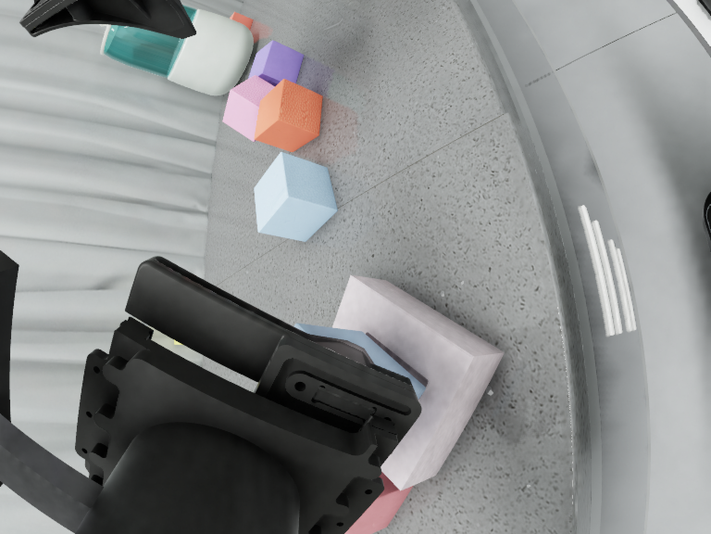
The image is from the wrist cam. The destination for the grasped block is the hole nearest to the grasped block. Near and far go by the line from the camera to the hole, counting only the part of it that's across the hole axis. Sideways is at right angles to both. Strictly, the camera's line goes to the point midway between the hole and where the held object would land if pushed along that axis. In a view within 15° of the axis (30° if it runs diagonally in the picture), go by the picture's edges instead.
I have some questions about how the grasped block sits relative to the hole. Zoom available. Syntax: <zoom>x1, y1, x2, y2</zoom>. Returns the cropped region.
<zoom>300, 280, 510, 490</zoom>
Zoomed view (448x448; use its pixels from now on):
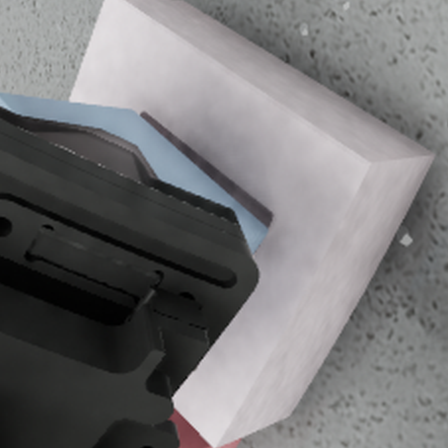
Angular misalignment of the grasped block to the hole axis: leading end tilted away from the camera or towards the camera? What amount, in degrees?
away, 11 degrees
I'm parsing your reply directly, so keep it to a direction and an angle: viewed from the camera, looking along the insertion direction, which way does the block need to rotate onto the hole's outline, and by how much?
counterclockwise 5°
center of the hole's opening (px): (168, 240)
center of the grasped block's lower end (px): (148, 242)
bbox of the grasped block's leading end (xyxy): [47, 107, 272, 378]
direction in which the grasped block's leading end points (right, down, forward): [0.63, 0.21, 0.75]
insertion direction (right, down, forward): [0.75, 0.13, 0.64]
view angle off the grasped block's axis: 37 degrees
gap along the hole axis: 7.9 mm
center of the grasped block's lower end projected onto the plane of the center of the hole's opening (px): (168, 240)
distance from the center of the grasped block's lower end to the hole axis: 0.0 mm
